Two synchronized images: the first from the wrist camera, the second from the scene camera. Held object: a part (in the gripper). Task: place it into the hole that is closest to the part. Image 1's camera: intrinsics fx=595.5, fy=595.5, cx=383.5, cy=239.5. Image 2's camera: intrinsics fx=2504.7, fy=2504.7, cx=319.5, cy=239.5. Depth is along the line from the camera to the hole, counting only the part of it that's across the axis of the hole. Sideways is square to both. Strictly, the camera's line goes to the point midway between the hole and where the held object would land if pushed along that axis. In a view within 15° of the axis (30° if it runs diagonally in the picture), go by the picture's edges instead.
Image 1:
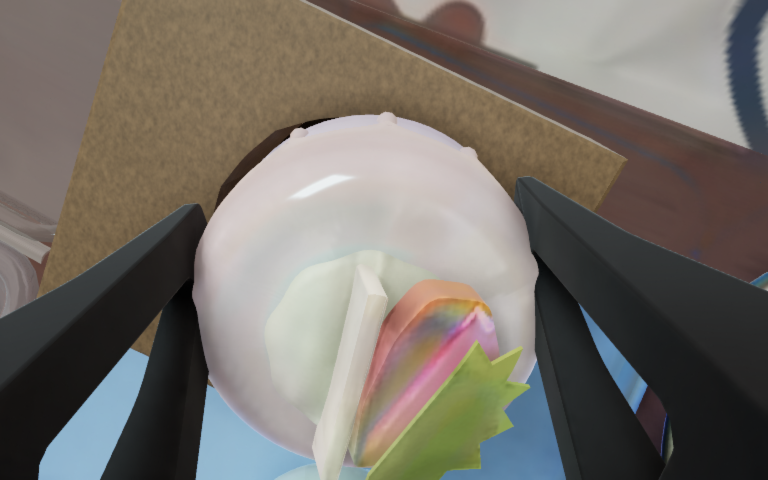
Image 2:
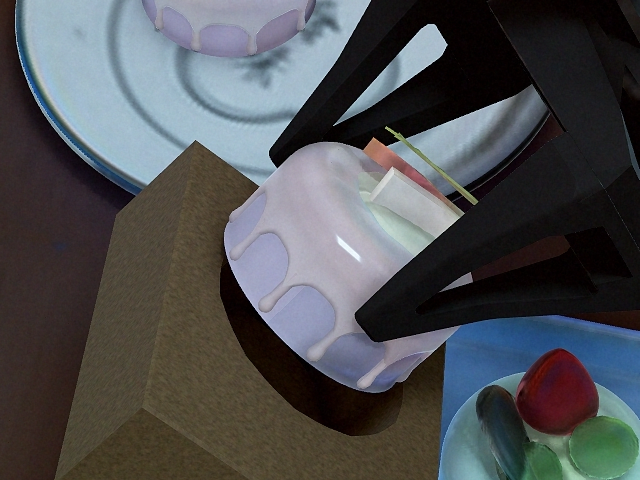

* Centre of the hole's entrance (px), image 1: [344, 260]
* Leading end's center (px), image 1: [370, 258]
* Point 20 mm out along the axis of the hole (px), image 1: [327, 289]
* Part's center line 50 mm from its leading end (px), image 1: [366, 380]
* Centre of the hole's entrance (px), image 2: [313, 333]
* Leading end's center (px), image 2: [312, 302]
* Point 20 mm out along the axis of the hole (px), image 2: [359, 294]
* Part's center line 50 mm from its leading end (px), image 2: [431, 187]
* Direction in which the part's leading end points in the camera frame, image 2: [-0.66, 0.64, 0.39]
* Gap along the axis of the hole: 5 mm
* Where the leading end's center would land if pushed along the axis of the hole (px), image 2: [301, 311]
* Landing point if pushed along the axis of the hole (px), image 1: [373, 251]

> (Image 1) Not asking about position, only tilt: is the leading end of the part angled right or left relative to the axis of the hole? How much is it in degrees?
Left, 8.3°

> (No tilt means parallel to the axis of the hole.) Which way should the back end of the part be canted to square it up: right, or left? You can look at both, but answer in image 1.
It should be canted left.

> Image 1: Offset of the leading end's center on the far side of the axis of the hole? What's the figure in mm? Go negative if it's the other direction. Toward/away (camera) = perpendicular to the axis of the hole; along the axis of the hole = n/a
-5
